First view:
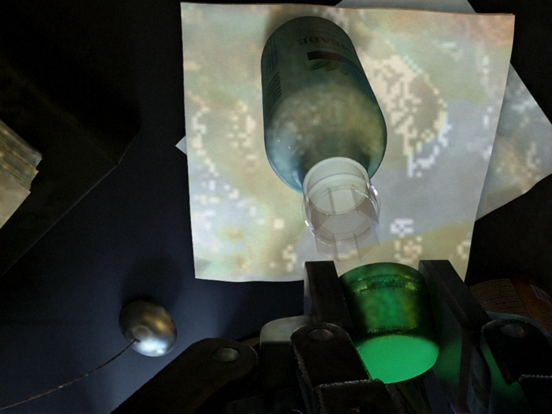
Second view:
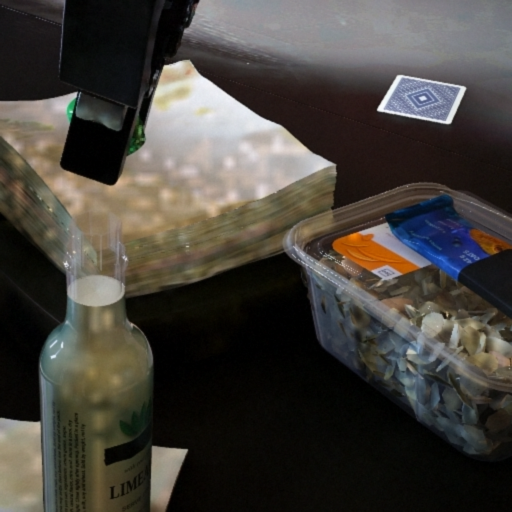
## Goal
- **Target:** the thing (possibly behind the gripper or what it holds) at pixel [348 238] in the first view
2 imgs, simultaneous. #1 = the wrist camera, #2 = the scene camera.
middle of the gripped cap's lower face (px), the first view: [376, 291]
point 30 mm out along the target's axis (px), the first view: [363, 303]
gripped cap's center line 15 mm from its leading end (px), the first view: [386, 343]
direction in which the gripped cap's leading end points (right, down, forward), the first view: [-0.06, -0.74, 0.67]
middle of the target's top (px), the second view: [95, 222]
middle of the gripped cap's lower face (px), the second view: [113, 147]
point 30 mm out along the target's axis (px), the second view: [95, 152]
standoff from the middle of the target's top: 34.3 mm
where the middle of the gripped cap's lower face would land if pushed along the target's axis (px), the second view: [113, 227]
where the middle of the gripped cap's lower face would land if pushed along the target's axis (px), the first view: [357, 217]
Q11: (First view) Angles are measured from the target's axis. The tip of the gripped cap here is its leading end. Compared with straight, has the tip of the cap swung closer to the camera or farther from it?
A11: closer
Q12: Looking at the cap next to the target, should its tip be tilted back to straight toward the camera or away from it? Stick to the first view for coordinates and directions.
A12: Its tip should be tilted back away from the camera.
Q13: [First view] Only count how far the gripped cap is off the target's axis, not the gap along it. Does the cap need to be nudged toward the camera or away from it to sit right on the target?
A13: Away from it
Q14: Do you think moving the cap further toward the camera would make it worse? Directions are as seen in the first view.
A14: Yes
